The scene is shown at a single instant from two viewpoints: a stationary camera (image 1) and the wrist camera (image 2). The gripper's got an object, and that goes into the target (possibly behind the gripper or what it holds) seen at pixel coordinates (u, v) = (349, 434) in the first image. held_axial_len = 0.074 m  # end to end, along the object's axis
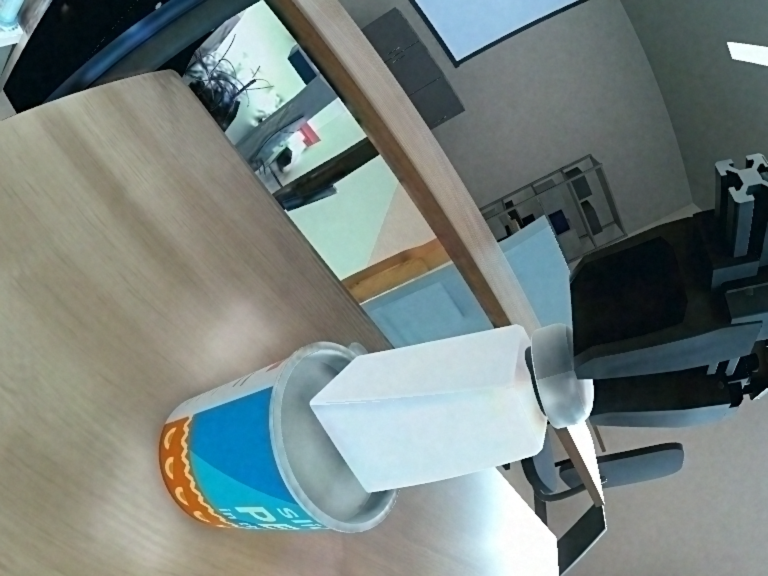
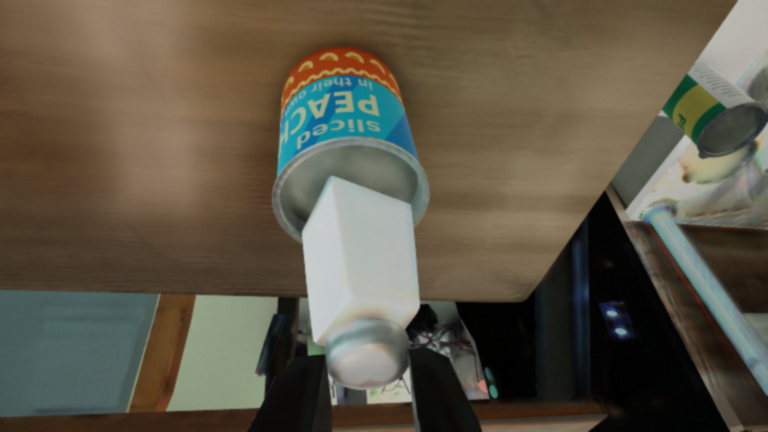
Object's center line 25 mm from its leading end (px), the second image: [359, 259]
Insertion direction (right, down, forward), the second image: [-0.12, -0.71, 0.69]
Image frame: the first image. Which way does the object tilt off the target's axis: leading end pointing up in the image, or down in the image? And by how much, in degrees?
5° up
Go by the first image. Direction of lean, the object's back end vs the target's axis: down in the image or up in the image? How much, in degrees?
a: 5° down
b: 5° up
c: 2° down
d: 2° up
a
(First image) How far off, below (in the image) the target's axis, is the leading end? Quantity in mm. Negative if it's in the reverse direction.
-3
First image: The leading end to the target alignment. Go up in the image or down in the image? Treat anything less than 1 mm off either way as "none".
Down
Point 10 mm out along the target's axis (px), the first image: [372, 428]
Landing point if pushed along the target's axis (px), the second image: [353, 209]
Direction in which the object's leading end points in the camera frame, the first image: [-0.80, 0.32, 0.50]
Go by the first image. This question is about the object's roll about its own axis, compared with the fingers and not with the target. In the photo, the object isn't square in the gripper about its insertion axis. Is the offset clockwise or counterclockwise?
Clockwise
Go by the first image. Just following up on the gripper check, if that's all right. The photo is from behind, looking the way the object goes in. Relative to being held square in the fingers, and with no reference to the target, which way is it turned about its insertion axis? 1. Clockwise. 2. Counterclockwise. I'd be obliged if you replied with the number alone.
1
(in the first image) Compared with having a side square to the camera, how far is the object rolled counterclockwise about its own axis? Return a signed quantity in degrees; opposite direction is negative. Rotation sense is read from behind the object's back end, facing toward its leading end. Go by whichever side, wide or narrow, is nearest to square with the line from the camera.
+32
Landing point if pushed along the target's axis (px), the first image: [349, 424]
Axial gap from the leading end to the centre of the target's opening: 5 mm
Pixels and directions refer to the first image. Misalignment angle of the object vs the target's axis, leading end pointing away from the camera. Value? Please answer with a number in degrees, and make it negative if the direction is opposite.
+4
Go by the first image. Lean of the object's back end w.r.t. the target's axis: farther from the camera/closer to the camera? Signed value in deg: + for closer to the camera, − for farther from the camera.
+4
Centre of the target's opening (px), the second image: [352, 203]
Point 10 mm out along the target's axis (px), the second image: [354, 220]
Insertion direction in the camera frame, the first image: [-0.81, 0.39, 0.43]
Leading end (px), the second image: [354, 218]
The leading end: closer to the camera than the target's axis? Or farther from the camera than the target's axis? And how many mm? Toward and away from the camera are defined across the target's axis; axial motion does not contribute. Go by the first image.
2 mm farther
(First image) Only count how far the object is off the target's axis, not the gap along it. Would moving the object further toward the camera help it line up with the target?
Yes
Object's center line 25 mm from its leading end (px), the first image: [425, 409]
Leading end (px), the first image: [361, 420]
